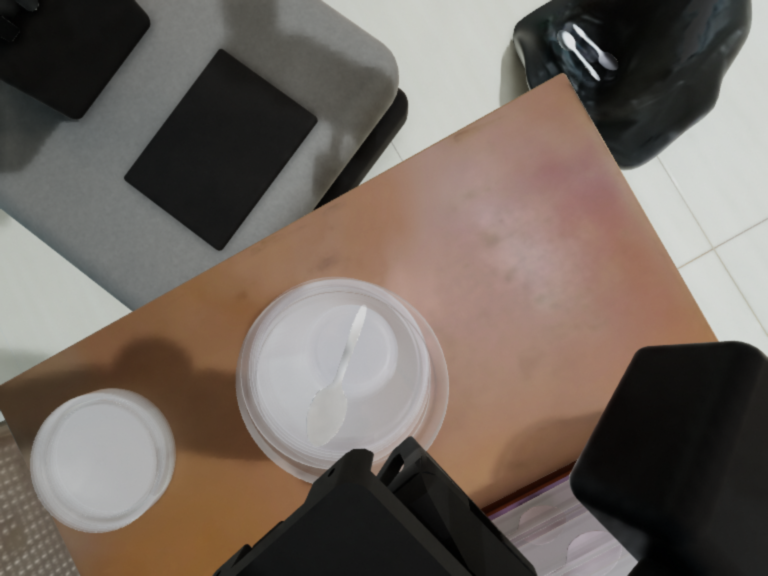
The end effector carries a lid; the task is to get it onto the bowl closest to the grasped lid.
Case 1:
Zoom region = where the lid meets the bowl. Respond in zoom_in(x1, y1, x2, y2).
zoom_in(210, 190, 590, 570)
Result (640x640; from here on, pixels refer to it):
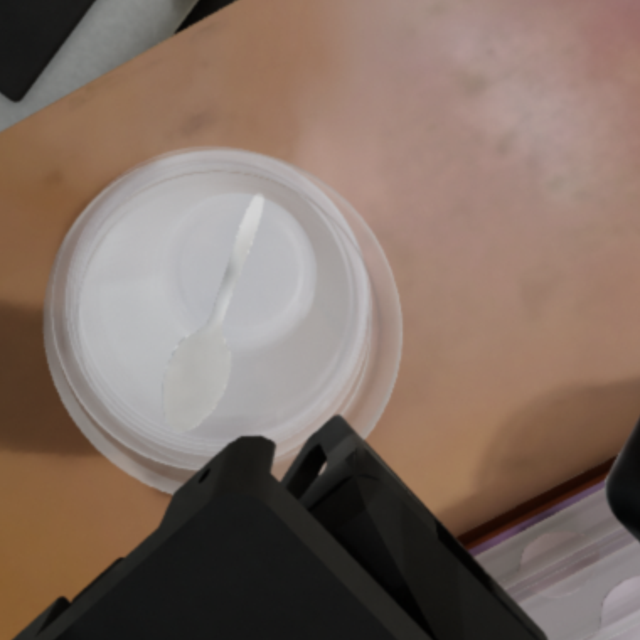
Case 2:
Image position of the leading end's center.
(222, 324)
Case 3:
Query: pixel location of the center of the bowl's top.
(208, 308)
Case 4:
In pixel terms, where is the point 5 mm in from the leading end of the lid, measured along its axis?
(219, 330)
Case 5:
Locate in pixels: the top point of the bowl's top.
(209, 146)
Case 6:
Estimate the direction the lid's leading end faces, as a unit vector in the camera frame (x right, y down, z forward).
[0.06, -0.08, 0.99]
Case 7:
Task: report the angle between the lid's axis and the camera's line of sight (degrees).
25°
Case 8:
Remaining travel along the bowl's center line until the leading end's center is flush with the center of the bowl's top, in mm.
10 mm
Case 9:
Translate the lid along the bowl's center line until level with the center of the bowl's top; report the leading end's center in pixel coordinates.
(227, 316)
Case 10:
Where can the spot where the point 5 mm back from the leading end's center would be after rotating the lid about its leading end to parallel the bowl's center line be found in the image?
(220, 328)
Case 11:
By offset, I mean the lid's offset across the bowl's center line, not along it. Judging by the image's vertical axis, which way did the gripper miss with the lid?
Down
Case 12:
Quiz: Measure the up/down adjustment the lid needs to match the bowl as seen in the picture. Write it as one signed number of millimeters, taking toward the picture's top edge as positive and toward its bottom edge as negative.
+3 mm
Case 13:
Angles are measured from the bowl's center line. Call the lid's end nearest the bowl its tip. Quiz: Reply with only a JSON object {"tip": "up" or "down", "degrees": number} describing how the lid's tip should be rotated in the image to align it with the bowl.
{"tip": "down", "degrees": 6}
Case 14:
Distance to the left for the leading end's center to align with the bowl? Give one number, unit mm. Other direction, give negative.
7
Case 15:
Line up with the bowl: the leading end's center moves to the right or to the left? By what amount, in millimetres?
Left, 7 mm
